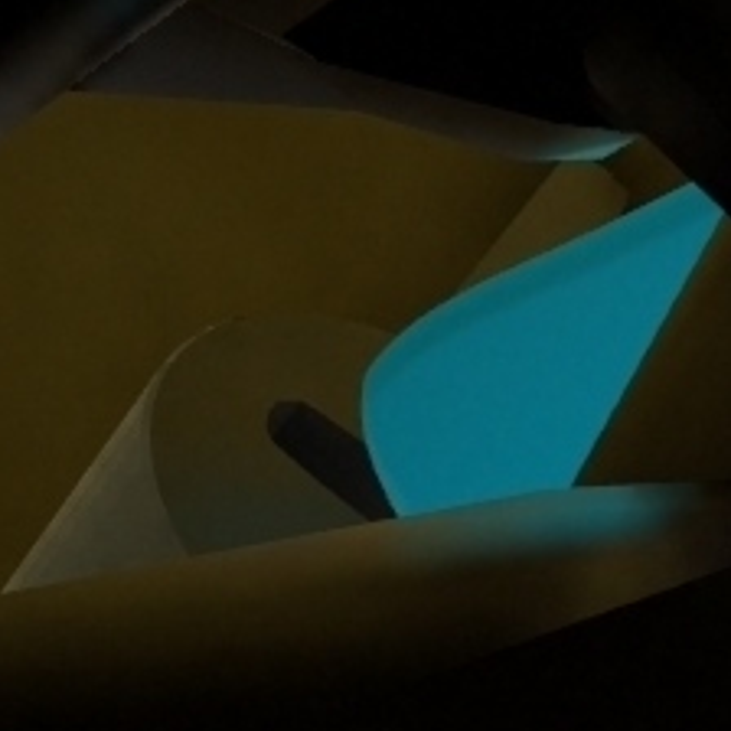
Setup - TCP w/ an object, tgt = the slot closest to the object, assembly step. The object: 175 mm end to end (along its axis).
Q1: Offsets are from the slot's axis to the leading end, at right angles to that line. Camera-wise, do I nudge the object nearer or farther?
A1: farther
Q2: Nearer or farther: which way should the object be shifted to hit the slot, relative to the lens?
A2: Farther
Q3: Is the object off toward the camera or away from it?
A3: toward
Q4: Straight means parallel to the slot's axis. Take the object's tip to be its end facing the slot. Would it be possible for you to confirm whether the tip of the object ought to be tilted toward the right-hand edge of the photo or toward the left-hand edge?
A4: It ought to be tilted toward the right-hand edge.
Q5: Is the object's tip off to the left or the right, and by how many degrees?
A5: The left, 18°
